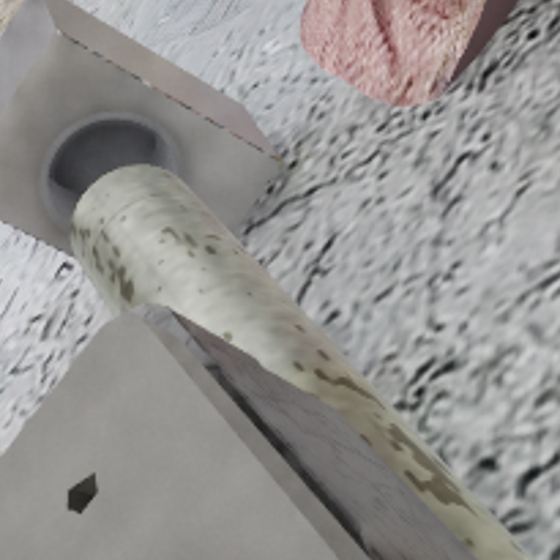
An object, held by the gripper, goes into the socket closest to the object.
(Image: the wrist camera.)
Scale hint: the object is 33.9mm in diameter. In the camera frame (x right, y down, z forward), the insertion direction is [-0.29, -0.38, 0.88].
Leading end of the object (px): (135,226)
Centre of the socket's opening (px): (112,179)
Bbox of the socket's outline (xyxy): [48, 119, 176, 238]
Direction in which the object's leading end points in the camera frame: [-0.40, -0.33, 0.85]
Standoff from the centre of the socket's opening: 25.4 mm
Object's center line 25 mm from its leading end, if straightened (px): (152,268)
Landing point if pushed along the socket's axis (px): (119,189)
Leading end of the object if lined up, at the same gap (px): (127,216)
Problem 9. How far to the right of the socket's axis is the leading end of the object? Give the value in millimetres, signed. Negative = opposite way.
0.7
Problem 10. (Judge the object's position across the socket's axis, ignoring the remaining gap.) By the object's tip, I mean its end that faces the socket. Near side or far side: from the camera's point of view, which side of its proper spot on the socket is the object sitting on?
Far side
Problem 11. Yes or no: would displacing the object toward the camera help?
Yes
